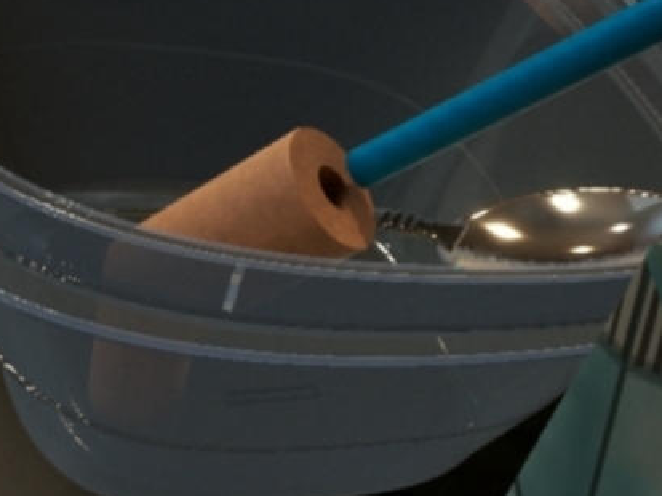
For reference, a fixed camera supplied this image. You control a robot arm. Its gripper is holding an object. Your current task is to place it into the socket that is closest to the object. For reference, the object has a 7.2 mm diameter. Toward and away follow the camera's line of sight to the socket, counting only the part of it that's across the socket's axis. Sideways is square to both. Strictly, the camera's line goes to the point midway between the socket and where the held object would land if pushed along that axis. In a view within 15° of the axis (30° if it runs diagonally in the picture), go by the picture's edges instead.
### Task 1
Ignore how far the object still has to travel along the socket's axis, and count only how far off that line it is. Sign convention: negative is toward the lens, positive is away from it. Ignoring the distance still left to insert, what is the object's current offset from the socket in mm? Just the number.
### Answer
5.7
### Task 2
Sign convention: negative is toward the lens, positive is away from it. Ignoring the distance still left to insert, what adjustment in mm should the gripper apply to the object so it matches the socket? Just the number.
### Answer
-5.7
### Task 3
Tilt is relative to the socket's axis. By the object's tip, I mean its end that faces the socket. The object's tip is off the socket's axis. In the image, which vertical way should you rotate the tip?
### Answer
Down
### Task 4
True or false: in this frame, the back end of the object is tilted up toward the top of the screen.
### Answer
False
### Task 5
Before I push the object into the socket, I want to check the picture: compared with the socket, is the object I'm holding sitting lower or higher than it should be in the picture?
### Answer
higher
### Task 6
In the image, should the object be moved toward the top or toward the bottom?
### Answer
Bottom
